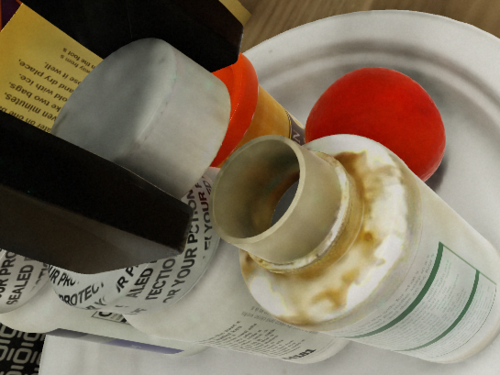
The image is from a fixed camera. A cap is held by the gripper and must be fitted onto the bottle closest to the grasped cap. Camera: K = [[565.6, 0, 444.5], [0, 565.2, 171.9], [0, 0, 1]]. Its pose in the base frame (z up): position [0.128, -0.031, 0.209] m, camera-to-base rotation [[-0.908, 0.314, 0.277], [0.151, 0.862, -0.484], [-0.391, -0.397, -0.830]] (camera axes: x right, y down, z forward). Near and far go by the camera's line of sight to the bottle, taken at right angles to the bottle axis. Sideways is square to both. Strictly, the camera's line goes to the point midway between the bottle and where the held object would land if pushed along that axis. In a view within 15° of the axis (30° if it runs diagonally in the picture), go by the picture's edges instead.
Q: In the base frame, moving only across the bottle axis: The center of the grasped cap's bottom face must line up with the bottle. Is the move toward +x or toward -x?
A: -x

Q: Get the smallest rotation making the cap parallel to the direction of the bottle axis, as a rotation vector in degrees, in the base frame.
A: [-4, -3, 0]

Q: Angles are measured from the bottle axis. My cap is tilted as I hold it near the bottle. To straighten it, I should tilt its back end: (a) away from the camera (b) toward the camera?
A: b

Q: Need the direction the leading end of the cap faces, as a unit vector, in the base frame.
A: [-0.05, 0.08, -1.00]

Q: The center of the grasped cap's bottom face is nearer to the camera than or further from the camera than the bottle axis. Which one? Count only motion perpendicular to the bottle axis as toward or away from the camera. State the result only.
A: further

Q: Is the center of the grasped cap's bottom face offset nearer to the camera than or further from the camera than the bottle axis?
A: further
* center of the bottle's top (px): (254, 186)
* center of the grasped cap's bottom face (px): (168, 145)
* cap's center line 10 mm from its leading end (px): (112, 113)
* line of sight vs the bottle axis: 47.8°
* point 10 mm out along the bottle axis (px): (213, 164)
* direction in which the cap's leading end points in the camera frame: [0.44, 0.45, 0.78]
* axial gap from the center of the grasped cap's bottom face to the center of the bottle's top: 15 mm
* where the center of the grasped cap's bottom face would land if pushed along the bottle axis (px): (232, 180)
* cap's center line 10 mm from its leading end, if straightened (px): (114, 115)
